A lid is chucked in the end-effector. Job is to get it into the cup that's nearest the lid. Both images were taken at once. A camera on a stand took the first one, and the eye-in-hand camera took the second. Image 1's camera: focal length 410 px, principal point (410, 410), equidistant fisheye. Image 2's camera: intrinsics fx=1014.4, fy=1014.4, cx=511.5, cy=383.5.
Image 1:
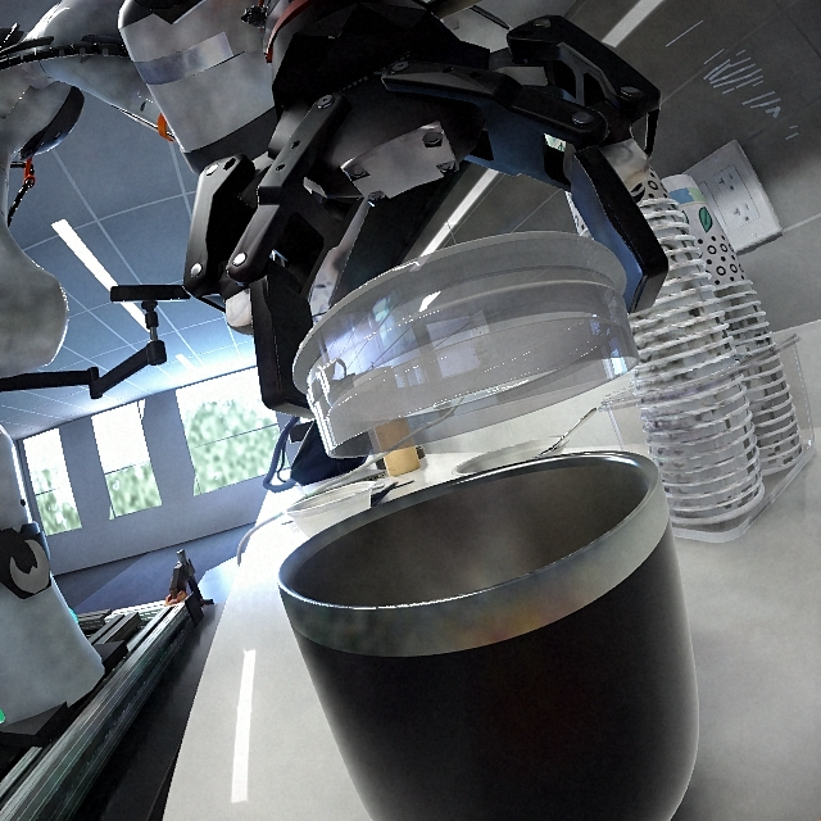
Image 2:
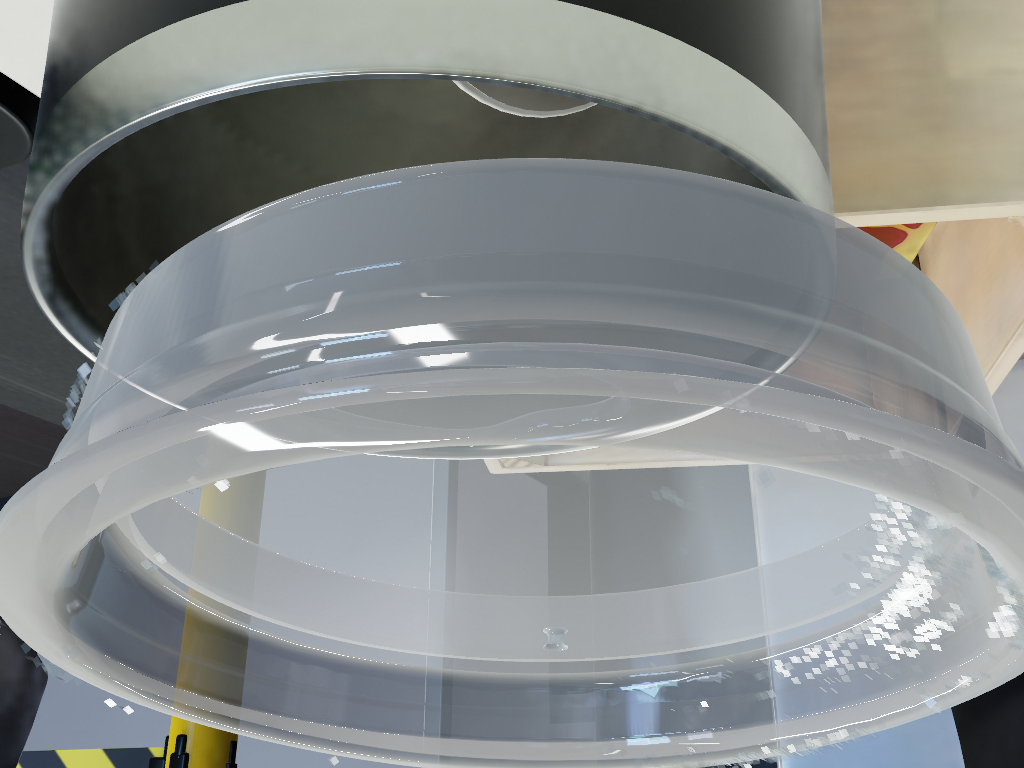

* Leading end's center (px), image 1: (484, 416)
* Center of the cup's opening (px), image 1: (463, 510)
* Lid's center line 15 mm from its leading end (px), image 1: (465, 353)
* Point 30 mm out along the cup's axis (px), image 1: (421, 368)
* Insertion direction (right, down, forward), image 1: [0.28, 0.96, -0.02]
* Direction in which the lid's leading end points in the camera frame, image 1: [0.26, 0.95, -0.16]
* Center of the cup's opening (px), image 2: (438, 330)
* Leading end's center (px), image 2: (528, 450)
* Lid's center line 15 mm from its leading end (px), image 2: (527, 620)
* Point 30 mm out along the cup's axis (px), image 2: (426, 627)
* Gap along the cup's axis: 16.8 mm
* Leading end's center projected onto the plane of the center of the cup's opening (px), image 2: (528, 279)
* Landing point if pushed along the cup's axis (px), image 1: (505, 487)
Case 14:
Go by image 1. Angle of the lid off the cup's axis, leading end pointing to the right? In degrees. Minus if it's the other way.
0
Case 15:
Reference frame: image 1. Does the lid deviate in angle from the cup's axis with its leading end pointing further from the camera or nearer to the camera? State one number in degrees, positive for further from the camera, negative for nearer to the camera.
-8
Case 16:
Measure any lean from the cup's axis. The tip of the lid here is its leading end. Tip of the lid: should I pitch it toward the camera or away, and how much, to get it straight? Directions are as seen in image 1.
Away, 8°
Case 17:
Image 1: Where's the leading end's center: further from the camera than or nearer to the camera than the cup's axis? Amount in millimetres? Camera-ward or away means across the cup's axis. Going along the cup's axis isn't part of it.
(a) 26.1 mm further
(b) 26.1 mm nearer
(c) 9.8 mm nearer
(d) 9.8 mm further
d
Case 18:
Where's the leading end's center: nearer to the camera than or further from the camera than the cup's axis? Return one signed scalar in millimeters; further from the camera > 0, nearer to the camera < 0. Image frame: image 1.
9.8
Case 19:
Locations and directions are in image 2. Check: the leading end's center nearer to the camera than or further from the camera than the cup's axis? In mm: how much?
10.9 mm nearer
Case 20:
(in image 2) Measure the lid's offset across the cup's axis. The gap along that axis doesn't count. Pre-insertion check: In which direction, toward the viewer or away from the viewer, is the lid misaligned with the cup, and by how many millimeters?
Toward the viewer, 10.9 mm
